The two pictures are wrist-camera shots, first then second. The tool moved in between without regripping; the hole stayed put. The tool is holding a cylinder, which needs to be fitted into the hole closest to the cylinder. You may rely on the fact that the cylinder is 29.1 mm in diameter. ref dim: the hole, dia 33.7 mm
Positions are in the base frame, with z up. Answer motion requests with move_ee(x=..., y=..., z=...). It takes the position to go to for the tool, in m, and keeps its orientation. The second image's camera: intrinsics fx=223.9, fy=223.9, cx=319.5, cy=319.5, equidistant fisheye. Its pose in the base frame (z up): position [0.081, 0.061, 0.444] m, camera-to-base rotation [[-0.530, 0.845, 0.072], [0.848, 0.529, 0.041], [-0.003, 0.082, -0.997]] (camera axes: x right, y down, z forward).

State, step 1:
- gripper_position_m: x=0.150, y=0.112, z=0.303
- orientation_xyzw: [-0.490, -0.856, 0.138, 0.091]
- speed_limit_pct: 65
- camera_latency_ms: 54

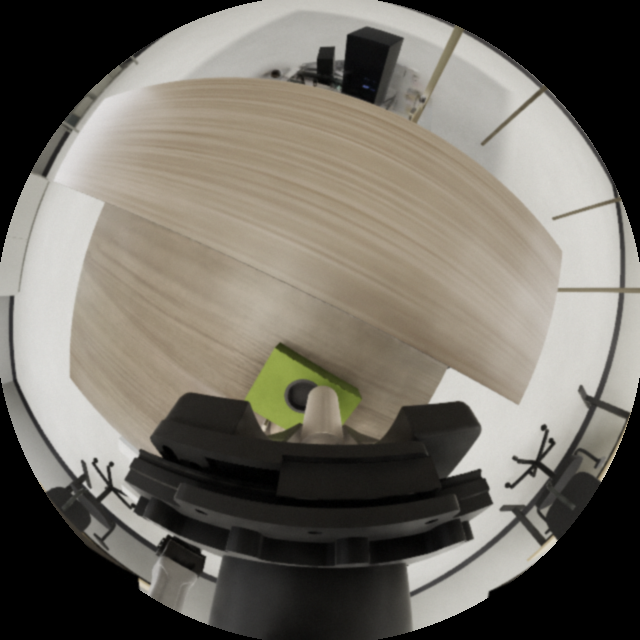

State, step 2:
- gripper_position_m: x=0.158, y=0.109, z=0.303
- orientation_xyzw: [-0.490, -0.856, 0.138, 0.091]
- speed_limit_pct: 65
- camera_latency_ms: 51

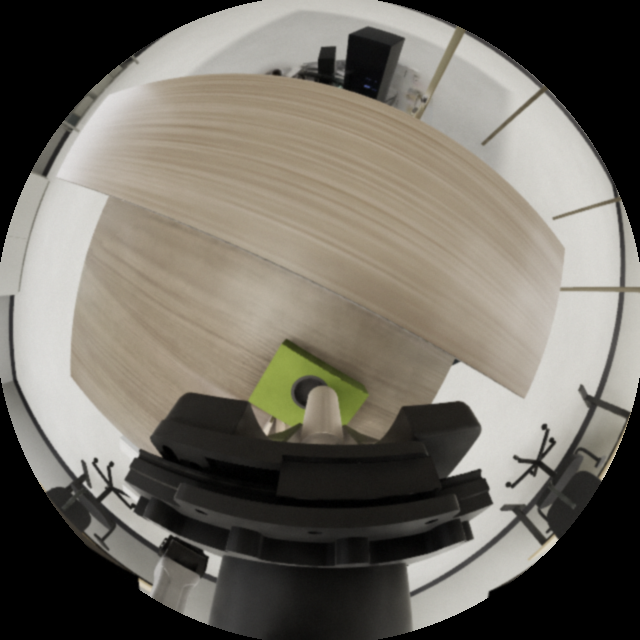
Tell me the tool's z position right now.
0.303
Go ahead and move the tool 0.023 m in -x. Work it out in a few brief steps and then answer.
Now at x=0.158, y=0.109, z=0.303
Move by x=-0.023, y=0.000, z=0.000
x: 0.158 - 0.023 = 0.135
y: 0.109 + 0.000 = 0.109
z: 0.303 + 0.000 = 0.303
Final answer: move_ee(x=0.135, y=0.109, z=0.303)
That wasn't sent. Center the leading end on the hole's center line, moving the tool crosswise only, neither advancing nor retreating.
move_ee(x=0.165, y=0.098, z=0.303)
